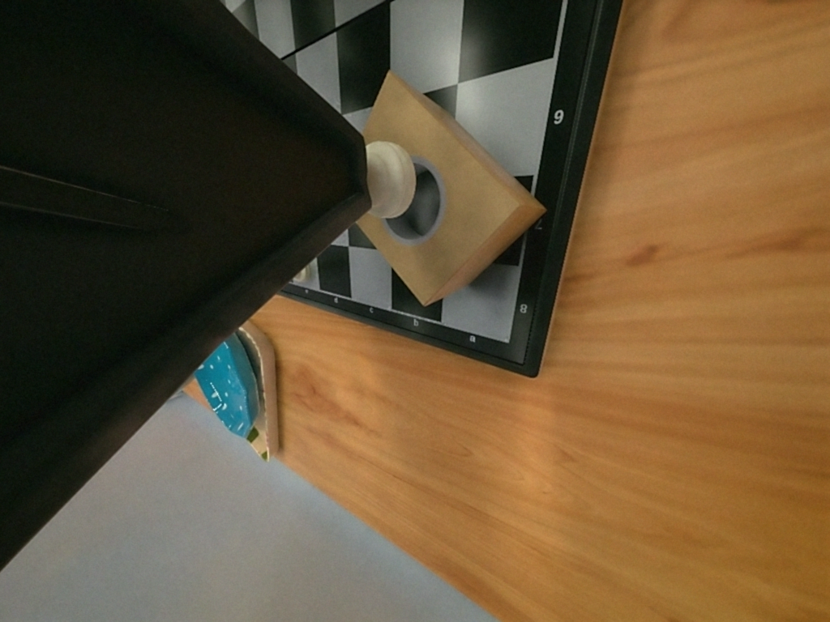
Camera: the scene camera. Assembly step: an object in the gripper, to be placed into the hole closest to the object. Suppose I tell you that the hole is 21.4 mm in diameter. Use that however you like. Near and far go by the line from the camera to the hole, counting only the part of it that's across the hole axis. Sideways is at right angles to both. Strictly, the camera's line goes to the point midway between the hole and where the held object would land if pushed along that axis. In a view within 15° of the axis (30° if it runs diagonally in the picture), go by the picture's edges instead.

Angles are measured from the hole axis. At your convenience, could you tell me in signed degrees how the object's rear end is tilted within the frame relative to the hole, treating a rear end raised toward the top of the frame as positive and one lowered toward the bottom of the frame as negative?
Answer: -3°
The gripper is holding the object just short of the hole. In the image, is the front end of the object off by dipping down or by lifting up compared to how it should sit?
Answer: up
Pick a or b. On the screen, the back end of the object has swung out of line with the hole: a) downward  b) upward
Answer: a
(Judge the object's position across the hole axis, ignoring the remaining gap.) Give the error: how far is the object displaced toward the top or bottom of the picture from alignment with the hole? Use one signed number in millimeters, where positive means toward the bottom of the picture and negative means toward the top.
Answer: -5 mm
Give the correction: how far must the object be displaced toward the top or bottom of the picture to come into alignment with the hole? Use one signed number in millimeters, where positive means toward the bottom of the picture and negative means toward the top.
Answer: +5 mm
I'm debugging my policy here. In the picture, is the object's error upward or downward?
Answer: Upward
